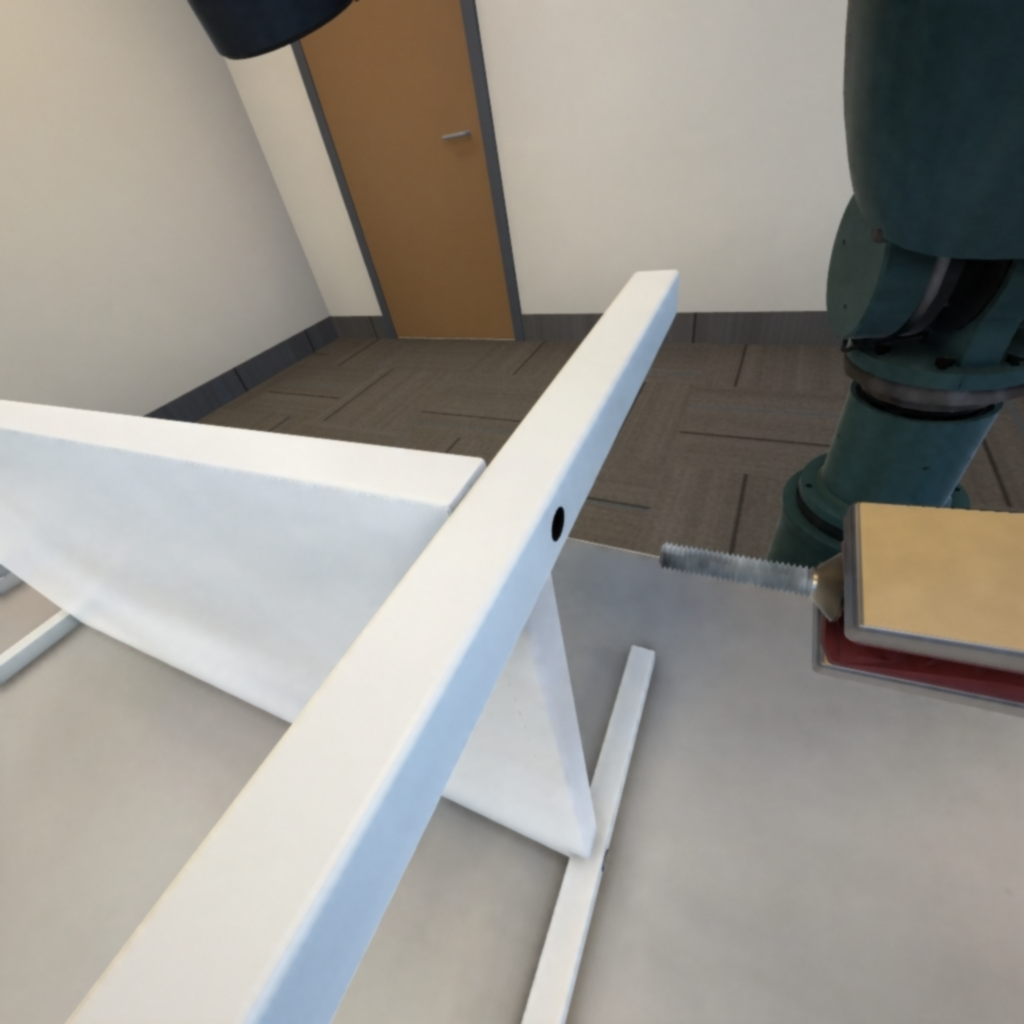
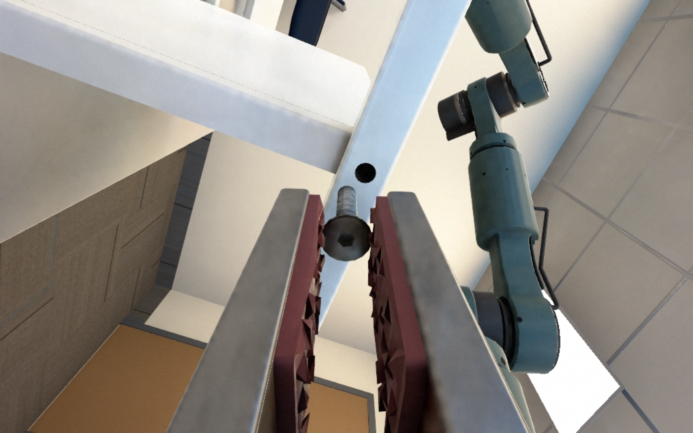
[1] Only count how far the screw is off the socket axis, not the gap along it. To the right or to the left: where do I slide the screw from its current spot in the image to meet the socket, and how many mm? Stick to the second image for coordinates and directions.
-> To the right, 5 mm
